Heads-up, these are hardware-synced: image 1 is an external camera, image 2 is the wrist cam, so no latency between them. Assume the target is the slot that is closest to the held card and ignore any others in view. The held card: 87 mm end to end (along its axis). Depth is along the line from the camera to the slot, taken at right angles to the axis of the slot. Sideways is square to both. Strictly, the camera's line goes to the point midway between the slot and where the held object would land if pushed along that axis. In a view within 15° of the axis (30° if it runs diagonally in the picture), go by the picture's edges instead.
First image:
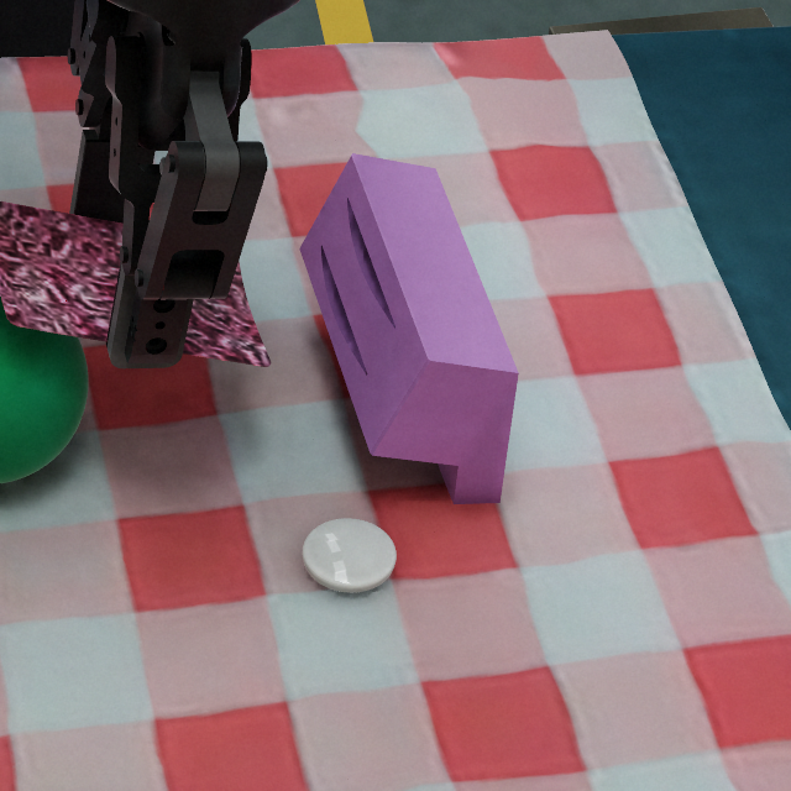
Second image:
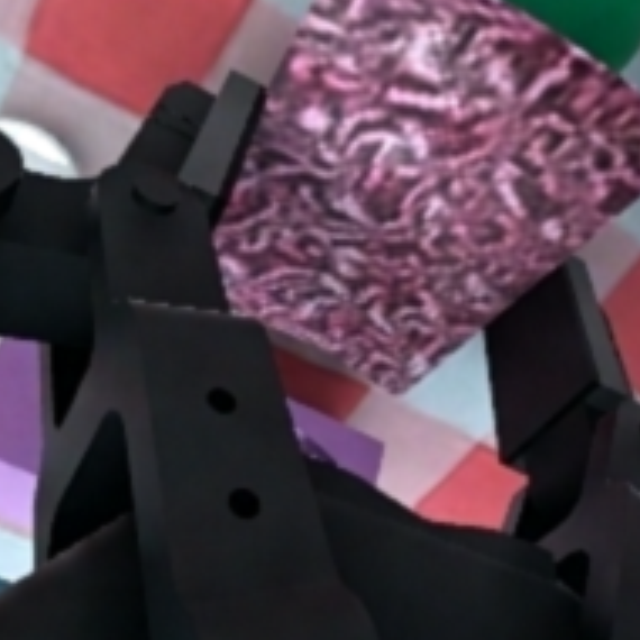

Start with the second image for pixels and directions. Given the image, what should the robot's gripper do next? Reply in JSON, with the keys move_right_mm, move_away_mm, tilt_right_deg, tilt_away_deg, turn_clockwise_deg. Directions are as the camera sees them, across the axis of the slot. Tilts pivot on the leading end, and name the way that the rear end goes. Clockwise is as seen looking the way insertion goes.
{"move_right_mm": -0.3, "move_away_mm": -3.8, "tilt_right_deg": -1, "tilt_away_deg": 0, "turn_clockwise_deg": 0}
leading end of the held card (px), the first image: x=252, y=308
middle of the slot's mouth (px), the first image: x=340, y=314
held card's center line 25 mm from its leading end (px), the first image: x=180, y=295
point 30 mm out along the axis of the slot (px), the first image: x=256, y=302
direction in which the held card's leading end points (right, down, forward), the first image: [0.87, 0.14, 0.47]
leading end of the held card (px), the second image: x=287, y=338
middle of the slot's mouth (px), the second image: x=233, y=406
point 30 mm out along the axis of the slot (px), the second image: x=279, y=347
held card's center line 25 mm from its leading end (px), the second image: x=338, y=277
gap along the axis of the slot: 29.3 mm
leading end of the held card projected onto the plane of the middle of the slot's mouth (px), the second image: x=242, y=396
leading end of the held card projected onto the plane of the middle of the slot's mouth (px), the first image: x=334, y=320
